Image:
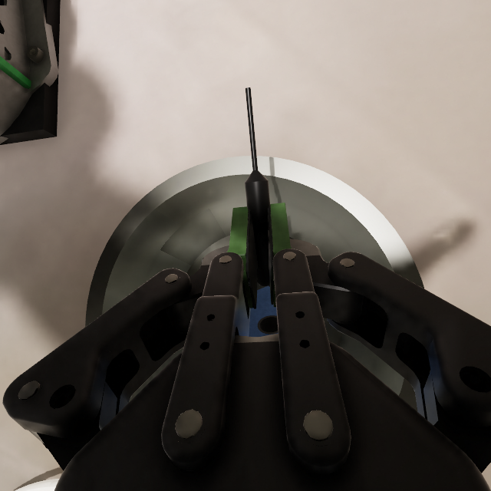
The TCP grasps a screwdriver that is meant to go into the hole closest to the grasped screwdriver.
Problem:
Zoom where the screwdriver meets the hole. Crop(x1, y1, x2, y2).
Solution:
crop(180, 190, 340, 350)
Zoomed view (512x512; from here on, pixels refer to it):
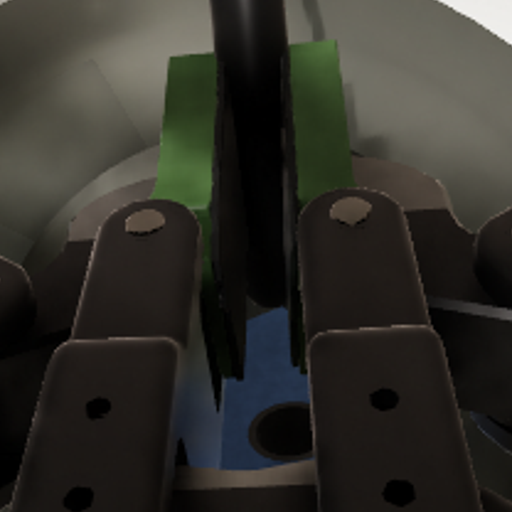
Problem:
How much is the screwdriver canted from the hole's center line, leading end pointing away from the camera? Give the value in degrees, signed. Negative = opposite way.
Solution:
-15
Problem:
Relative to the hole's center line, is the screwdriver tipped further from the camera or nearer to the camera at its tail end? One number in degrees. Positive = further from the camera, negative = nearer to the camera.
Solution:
+15
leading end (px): (274, 301)
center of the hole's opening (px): (291, 430)
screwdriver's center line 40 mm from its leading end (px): (250, 41)
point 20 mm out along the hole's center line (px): (278, 332)
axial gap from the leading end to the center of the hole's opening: 26.2 mm
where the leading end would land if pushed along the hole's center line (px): (291, 432)
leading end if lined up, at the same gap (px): (274, 299)
